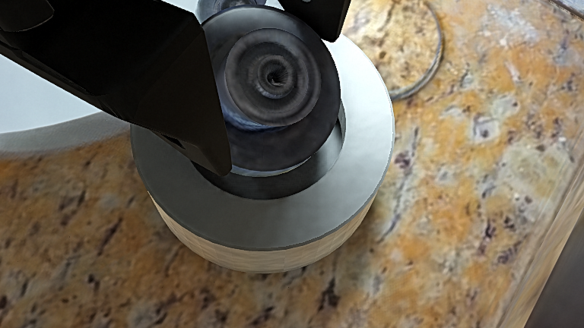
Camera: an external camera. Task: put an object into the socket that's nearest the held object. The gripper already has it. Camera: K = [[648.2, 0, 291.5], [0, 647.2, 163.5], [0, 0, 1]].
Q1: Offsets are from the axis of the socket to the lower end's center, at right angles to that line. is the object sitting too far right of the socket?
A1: no

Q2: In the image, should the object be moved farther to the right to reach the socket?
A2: Yes

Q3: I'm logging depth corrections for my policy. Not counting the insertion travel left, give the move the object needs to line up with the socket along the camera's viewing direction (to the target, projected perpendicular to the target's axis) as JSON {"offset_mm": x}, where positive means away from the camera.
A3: {"offset_mm": -4.1}

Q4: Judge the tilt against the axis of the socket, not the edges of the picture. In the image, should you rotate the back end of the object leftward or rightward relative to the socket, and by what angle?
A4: Leftward, 17°

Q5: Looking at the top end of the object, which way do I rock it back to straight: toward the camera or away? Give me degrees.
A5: Away from the camera, 13°

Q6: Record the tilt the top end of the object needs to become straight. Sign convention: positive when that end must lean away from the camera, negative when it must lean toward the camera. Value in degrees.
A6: 13°

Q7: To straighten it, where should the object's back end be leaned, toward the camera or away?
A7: It should be leaned away from the camera.
